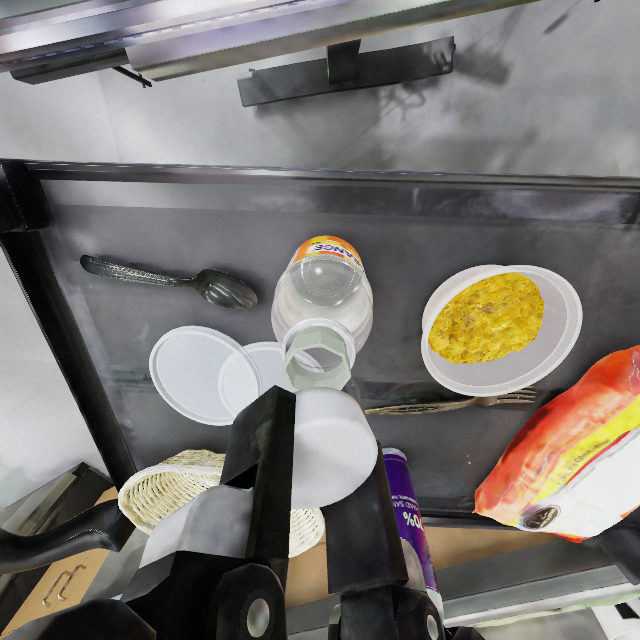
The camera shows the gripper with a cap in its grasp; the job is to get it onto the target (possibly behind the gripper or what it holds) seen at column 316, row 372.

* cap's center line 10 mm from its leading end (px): (318, 457)
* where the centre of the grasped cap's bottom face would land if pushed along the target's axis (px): (316, 369)
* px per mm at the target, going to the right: 2.4
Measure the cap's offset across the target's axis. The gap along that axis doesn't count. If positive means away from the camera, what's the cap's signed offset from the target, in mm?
-1.7 mm
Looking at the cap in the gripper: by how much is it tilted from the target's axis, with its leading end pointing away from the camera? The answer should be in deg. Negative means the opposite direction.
+4
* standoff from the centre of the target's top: 32.1 mm
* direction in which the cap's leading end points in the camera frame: [-0.24, -0.40, 0.89]
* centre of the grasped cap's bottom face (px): (311, 431)
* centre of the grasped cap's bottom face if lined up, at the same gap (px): (310, 435)
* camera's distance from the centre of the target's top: 12.2 cm
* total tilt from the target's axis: 16 deg
